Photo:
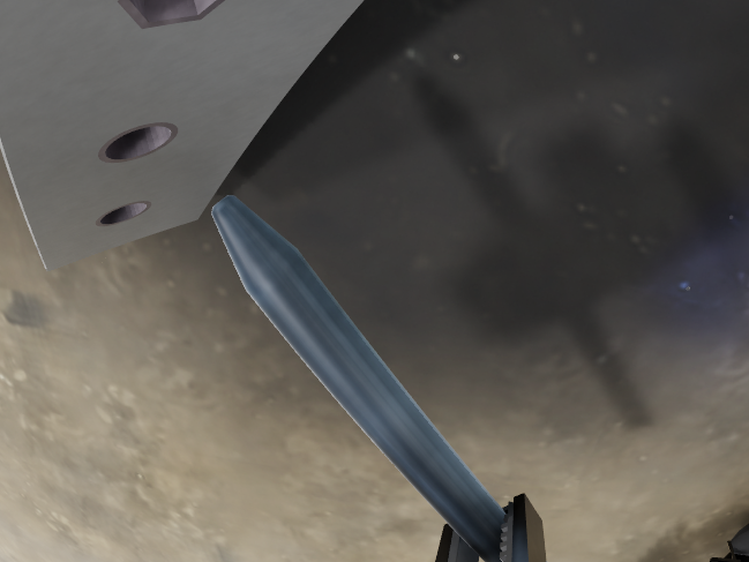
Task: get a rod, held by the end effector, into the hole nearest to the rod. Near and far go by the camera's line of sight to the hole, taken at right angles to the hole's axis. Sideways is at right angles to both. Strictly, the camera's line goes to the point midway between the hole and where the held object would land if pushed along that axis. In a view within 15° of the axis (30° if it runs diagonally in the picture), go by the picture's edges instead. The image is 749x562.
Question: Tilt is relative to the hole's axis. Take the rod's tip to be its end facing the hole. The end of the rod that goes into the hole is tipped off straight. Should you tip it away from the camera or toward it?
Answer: away
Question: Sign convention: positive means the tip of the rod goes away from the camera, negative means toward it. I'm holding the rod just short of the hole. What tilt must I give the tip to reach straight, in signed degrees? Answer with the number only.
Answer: 10.4
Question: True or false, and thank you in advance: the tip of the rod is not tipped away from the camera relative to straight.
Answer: True
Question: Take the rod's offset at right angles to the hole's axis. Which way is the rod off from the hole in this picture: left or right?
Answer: right
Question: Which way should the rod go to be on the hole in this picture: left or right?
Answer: left
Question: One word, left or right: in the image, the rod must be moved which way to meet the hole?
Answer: left
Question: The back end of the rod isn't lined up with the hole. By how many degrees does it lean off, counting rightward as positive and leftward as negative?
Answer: +18.3°
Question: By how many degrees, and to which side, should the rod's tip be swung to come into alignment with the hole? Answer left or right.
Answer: 18.3 degrees, right
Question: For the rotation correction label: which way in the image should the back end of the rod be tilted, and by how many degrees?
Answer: Left, 18.3°
